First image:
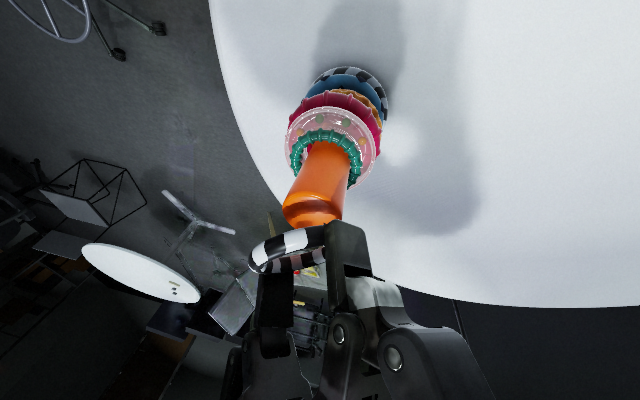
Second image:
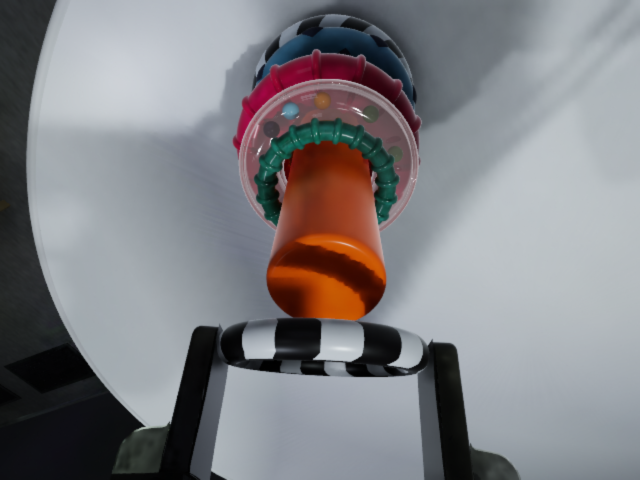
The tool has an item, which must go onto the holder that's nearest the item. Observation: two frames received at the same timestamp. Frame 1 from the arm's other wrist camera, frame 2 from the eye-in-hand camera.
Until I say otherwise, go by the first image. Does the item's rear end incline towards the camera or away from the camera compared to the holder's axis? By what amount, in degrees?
16° away
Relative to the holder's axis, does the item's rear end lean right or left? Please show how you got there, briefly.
Leading end at (301, 242)
10 mm back along its center line: (305, 259)
If it were straight, that would be at (297, 257)
The difference has a component of 8.9 px right
At about 1.8 px/mm, that's 8.9 / 1.8 = 4.9 mm
Its rear end leans asin(4.9 / 10) = 29° that way, so its leading end points left
So: right
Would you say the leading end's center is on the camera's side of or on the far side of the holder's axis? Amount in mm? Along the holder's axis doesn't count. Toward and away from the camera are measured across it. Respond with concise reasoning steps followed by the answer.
The first image: leading end at (301, 242), holder at (310, 217)
The second image: leading end at (324, 333), holder at (325, 287)
Let g be the gap along the axis, d the offset away from the first image's camera, and s the offset to the right in the first image
s ≈ -0.2 mm
In the first image it looks 15.4 mm out along the axis: 0.76 g + 0.65 d = 15.4
In the second image it looks 0.0 mm across the axis (right is positive): -0.91 d + 0.41 s = 0.0
Solving: g = 20.3 mm, d = -0.1 mm
So: 0.1 mm to the camera's side
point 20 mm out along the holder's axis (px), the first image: (302, 242)
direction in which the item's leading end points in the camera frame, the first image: [-0.24, -0.87, 0.43]
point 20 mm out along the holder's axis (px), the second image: (324, 333)
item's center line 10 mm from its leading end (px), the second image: (322, 369)
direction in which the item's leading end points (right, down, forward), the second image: [0.06, -0.93, 0.35]
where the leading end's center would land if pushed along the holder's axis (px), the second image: (325, 287)
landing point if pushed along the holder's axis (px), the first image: (310, 217)
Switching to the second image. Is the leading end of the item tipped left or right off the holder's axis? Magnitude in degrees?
1° right
